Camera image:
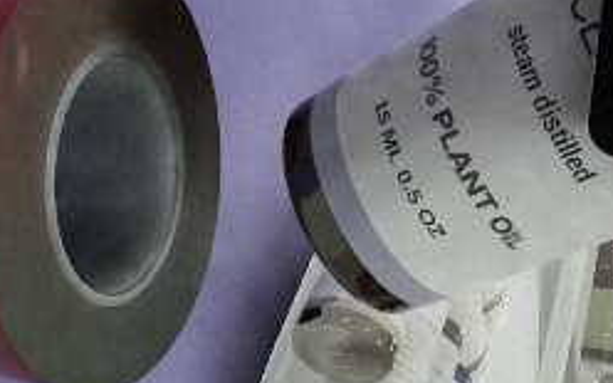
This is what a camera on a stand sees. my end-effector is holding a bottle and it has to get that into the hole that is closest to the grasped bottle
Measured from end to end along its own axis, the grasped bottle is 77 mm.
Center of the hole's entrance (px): [121, 176]
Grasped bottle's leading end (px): [348, 208]
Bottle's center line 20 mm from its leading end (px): [550, 114]
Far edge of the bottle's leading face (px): [399, 203]
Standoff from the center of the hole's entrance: 27 mm
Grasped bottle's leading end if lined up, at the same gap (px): [349, 185]
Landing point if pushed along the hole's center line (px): [122, 196]

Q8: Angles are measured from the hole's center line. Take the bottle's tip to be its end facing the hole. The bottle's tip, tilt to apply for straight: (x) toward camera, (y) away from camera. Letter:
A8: x

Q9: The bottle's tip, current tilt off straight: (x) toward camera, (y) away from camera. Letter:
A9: y

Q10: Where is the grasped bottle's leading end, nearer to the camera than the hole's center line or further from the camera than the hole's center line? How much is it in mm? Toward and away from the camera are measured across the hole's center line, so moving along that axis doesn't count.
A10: Further, 1 mm

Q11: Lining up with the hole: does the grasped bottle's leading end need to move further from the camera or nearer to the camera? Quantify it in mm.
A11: Nearer, 1 mm

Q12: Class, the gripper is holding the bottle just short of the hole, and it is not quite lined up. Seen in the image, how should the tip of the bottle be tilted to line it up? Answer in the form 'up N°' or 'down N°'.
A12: up 26.4°

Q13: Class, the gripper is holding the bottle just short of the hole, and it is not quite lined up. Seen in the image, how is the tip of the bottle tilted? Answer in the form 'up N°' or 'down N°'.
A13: down 26.4°

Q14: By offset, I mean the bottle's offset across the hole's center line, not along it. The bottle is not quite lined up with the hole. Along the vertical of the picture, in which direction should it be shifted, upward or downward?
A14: Upward
